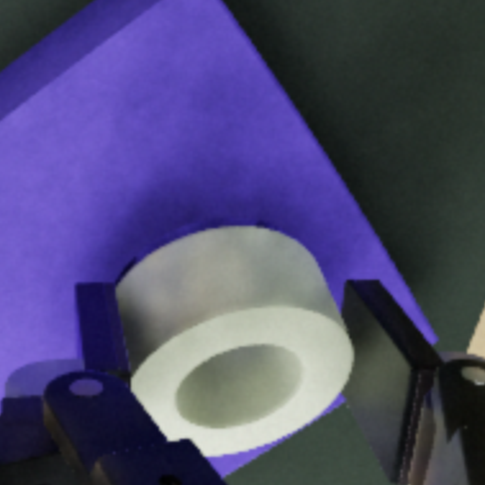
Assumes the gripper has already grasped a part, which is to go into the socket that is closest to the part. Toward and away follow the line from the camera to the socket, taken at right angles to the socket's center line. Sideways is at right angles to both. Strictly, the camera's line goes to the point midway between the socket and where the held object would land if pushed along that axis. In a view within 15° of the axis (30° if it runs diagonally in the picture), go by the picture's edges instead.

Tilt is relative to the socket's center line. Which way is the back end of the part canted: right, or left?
It's canted left.
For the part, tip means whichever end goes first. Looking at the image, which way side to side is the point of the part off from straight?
Right
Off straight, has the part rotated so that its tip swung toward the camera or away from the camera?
Toward the camera
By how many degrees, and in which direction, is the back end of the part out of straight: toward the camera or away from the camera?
9.4°, away from the camera
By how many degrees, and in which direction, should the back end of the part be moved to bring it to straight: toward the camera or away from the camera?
9.4°, toward the camera
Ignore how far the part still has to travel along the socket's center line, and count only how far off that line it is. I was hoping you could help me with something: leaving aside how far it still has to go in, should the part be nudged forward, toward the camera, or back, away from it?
back
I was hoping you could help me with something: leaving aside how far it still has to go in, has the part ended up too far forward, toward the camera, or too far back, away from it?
forward
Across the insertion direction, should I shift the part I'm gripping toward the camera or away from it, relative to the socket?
I should shift it away from the camera.
